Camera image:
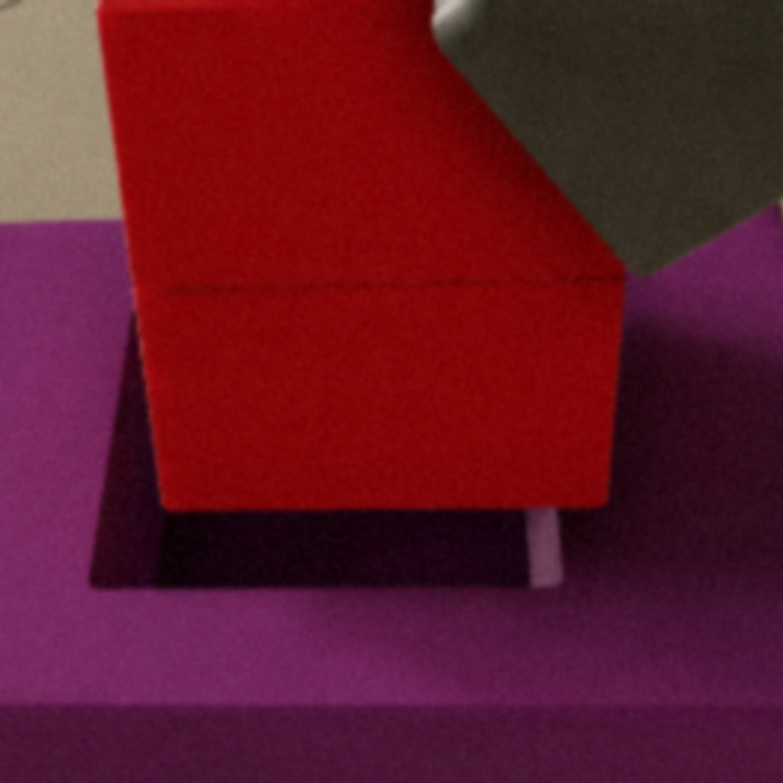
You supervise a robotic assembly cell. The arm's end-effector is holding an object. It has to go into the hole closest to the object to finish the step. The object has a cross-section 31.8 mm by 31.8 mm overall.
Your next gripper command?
Tilt the object's top 5° toward the viewer, pivoting on its bottom. Shift the object 4.6 mm to the left. Then push it straight in.

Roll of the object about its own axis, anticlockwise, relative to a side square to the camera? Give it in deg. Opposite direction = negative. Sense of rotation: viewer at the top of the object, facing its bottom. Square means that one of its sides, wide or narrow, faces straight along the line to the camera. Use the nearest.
-2

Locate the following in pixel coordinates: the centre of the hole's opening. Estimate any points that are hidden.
(327, 425)

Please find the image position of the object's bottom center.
(383, 378)

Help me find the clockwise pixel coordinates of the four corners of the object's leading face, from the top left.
(201, 271), (576, 262), (607, 509), (161, 512)

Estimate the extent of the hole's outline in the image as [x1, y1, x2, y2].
[86, 283, 563, 589]

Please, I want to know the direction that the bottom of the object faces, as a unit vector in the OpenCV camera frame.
[0.09, 0.75, 0.66]

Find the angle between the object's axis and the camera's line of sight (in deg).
54°

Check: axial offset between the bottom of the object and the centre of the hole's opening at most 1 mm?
No

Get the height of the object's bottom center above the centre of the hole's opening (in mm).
4.8 mm

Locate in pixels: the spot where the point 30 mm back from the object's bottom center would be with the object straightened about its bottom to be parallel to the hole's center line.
(375, 36)

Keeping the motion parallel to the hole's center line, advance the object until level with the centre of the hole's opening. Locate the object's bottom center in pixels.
(385, 423)

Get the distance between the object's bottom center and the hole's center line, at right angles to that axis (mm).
4.6 mm
